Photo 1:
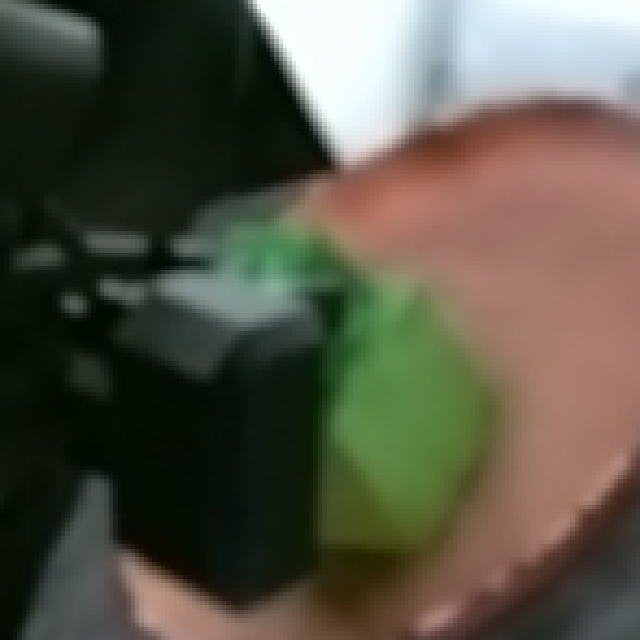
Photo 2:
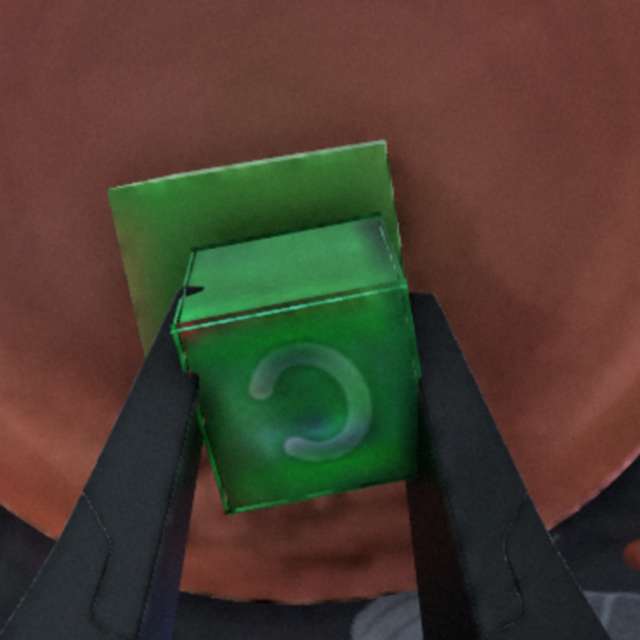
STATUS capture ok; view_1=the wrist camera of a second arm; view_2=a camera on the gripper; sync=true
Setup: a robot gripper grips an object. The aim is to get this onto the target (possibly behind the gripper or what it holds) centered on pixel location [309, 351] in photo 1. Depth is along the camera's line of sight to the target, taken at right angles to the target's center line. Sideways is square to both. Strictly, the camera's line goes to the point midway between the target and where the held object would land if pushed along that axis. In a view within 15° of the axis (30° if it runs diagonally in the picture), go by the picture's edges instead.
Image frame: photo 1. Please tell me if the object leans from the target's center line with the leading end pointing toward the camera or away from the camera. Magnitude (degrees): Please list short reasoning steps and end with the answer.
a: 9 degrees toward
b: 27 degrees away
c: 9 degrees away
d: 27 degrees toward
Leading end at [313, 342]
30 mm back along its center line: [252, 284]
If it were straight, that would be at [255, 265]
The difference has a component of 10.1 px toward the camera
At about 2.07 px/mm, that's 10.1 / 2.07 = 4.9 mm
Its tail end leans asin(4.9 / 30) = 9° that way, so its leading end points away from the camera
So: c
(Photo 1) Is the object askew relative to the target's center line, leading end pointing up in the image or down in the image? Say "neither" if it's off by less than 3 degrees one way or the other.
up
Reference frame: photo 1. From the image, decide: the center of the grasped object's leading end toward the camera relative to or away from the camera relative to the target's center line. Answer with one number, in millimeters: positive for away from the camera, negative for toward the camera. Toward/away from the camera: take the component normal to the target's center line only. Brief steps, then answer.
Photo 1: leading end at [313, 342], target at [309, 351]
Photo 2: leading end at [304, 313], target at [270, 304]
Let g be the gap along the axis, d the offset away from photo 1's camera, and s the offset downward in photo 1
s ≈ -2.4 mm
In photo 1 it looks 1.2 mm out along the axis: 0.82 g + 0.57 d = 1.2
In photo 2 it looks 5.9 mm across the axis (right is positive): -1.0 d + 0.07 s = 5.9
Solving: g = 5.7 mm, d = -6.1 mm
So: -6.1
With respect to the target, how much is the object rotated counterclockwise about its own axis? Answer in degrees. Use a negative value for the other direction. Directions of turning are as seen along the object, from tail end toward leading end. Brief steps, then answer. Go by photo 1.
Across its leading end, its midline runs from [292, 398] to [335, 287]
Matched to the target, that would run from [291, 398] to [336, 287]
So it's rolled about 1° counterclockwise
So: 1
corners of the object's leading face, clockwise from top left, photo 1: [291, 285], [381, 289], [338, 401], [247, 395]
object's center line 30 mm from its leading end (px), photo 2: [311, 399]
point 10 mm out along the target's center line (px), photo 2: [263, 318]
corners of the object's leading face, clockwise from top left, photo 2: [190, 245], [379, 209], [407, 375], [234, 409]
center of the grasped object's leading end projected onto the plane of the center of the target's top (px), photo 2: [306, 305]
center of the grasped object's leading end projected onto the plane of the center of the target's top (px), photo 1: [324, 355]
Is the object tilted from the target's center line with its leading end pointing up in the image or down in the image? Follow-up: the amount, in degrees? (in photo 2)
up, 10 degrees
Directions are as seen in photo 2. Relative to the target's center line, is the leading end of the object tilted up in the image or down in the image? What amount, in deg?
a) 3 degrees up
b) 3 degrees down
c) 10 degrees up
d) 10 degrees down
c
